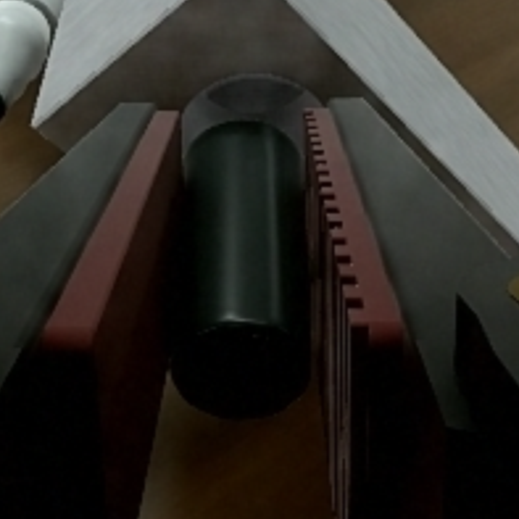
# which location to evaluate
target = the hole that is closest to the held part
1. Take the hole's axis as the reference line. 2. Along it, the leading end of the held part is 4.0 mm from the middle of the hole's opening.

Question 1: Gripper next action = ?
Tilt the held part's back end 2 degrees to the far side, pivoting on its leading end. Move the held part 1.6 mm right and 2.3 mm to the near side. Then guide it straight in.
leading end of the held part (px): (243, 172)
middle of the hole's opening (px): (254, 140)
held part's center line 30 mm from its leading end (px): (241, 325)
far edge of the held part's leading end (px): (244, 222)
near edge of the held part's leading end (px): (242, 118)
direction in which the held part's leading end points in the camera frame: [-0.01, -0.63, 0.78]
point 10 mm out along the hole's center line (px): (255, 185)
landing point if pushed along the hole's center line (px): (243, 154)
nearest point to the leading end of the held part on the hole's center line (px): (255, 157)
